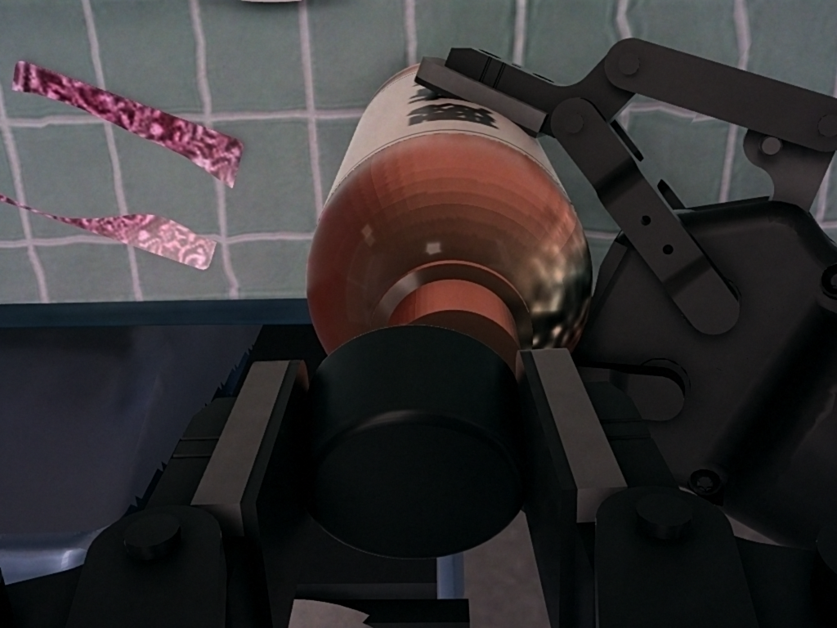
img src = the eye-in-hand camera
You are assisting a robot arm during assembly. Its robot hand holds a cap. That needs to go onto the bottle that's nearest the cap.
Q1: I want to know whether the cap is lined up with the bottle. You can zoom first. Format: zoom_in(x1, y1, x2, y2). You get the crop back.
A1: zoom_in(120, 158, 590, 628)
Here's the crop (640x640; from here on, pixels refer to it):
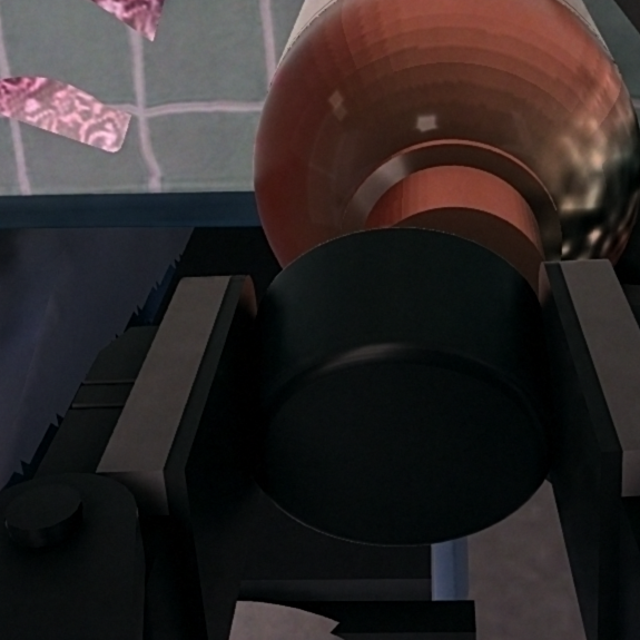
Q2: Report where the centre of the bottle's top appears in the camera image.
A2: [453, 296]
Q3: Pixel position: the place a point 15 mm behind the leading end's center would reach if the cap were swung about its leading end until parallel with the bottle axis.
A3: [396, 416]
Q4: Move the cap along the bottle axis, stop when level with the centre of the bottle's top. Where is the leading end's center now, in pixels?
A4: [404, 240]
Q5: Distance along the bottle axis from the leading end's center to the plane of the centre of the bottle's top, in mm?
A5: 24.1 mm
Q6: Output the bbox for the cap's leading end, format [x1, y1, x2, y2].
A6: [254, 225, 544, 432]
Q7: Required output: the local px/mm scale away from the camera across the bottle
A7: 6.9
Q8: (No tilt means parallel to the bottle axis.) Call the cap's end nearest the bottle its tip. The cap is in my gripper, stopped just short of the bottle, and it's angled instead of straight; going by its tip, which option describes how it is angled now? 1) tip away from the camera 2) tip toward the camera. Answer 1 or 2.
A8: 2
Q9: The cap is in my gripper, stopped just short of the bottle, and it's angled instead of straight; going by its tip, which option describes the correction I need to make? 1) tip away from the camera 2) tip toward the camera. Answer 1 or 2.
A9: 1
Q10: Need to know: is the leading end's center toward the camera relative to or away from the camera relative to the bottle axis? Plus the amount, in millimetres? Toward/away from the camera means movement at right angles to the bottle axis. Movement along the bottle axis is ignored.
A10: Toward, 7.9 mm
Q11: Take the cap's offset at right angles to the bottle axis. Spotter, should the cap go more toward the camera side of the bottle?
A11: No
